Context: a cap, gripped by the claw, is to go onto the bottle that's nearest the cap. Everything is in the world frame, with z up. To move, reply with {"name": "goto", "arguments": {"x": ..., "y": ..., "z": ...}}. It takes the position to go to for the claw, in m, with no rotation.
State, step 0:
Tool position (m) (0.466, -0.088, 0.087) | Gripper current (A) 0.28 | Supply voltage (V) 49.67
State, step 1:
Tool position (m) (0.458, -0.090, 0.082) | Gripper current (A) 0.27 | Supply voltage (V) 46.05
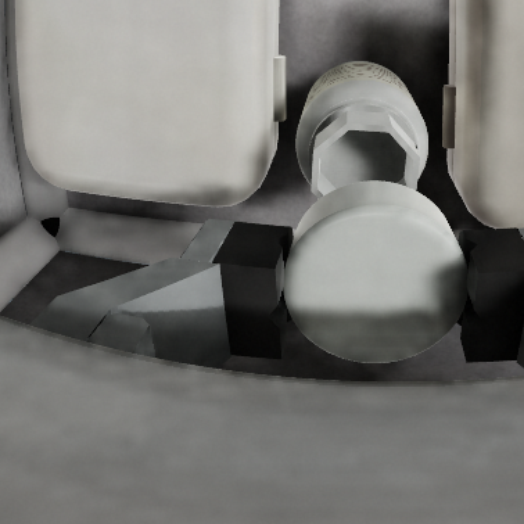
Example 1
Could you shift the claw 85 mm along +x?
{"name": "goto", "arguments": {"x": 0.543, "y": -0.090, "z": 0.082}}
